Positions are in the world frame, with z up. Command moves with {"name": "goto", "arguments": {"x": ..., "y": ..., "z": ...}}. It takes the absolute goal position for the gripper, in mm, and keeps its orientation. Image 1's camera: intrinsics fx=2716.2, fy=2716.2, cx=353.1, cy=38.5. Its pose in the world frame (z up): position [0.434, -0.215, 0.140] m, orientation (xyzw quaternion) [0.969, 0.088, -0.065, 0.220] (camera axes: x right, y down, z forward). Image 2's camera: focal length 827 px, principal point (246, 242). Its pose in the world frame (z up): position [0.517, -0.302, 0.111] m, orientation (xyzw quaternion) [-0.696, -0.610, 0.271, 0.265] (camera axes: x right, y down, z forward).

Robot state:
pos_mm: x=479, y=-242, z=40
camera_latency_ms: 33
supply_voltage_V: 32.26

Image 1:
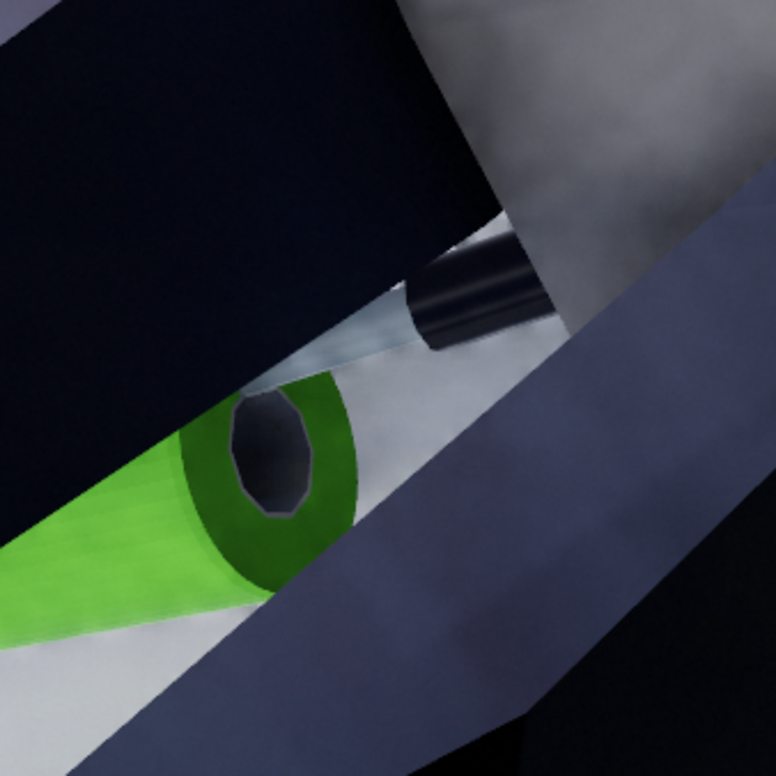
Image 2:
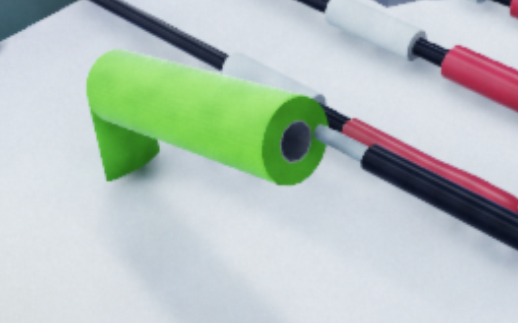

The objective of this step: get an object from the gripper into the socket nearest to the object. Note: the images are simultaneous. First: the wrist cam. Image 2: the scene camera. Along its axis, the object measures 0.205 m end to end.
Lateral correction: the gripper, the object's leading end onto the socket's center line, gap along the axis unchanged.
{"name": "goto", "arguments": {"x": 481, "y": -245, "z": 40}}

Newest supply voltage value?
32.26 V
